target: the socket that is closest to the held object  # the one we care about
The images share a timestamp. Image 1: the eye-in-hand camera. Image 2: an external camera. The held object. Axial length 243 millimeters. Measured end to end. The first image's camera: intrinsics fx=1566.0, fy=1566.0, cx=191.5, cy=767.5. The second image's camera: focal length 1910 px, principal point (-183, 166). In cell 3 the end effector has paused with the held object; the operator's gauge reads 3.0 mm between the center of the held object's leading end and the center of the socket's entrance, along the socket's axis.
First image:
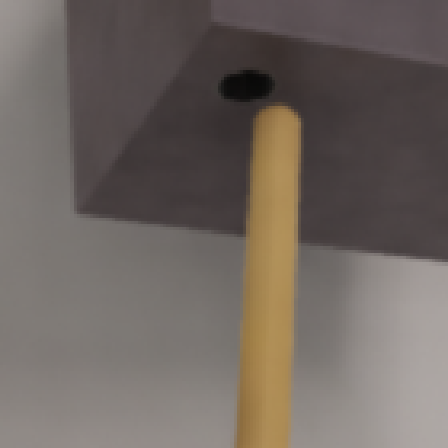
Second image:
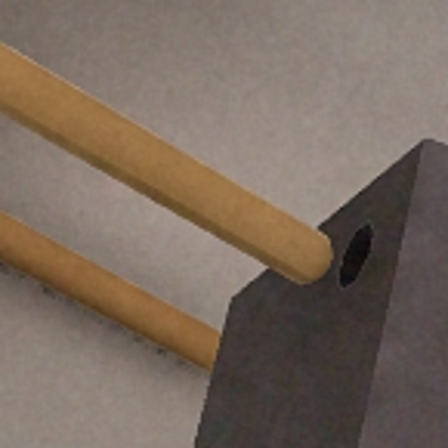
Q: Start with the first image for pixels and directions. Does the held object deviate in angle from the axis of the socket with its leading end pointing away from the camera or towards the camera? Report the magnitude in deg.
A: away, 6°

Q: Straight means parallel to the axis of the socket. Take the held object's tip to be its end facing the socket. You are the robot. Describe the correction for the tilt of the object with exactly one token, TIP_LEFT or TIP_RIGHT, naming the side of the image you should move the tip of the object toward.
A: TIP_LEFT
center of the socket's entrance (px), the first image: (246, 86)
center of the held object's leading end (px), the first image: (277, 113)
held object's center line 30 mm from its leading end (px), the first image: (265, 384)
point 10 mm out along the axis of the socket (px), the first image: (251, 179)
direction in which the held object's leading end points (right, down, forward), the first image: [0.05, -0.98, 0.20]
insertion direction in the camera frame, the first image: [-0.05, -0.99, 0.10]
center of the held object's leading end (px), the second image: (323, 266)
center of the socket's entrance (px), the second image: (355, 255)
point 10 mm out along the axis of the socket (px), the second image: (251, 213)
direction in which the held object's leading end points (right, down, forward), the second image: [0.86, 0.50, 0.04]
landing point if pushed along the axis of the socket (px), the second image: (355, 279)
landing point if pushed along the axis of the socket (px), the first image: (275, 85)

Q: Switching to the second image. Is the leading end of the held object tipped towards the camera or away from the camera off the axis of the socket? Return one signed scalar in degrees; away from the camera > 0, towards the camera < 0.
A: -1
